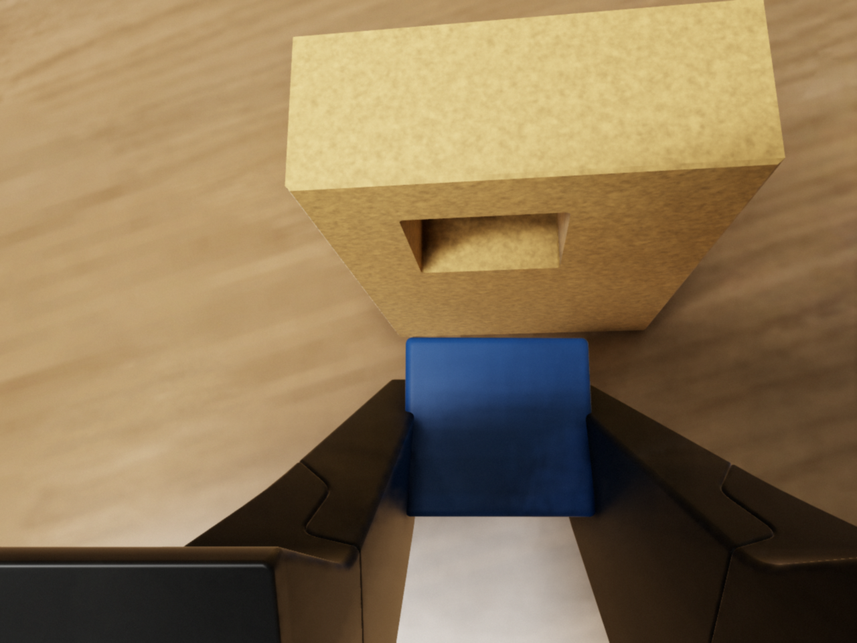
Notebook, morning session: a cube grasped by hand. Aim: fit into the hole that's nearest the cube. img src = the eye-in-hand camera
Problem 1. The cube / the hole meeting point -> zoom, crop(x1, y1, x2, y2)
crop(200, 140, 680, 620)
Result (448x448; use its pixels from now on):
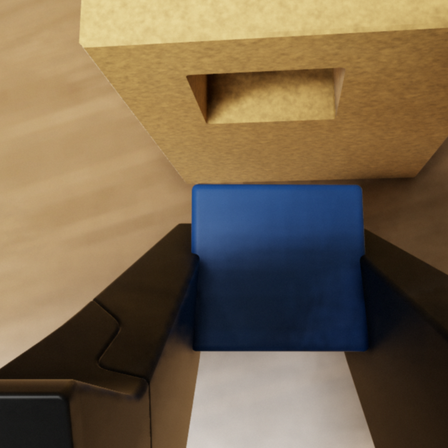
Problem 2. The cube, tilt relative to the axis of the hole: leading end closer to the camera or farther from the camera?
closer
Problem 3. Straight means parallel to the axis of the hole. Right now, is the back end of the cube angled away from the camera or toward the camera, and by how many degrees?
Away from the camera, 2 degrees
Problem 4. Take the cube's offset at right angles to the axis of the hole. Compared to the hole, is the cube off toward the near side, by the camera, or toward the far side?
Toward the near side, 6 mm.
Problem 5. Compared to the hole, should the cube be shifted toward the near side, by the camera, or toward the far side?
Toward the far side, 6 mm.
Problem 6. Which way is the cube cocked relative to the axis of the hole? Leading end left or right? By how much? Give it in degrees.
0°
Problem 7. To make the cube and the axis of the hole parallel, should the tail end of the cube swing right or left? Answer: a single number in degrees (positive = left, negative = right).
0
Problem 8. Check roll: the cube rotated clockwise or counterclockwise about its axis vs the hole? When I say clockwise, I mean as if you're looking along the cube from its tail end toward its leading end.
clockwise
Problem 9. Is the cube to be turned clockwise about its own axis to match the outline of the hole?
no
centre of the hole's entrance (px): (267, 99)
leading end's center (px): (269, 197)
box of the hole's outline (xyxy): [185, 67, 346, 124]
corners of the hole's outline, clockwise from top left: (185, 75), (346, 67), (335, 119), (206, 124)
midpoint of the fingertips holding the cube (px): (258, 252)
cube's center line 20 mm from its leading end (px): (271, 319)
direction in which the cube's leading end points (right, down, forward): [0.00, -0.98, 0.20]
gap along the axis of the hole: 20 mm
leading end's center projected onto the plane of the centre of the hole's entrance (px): (266, 87)
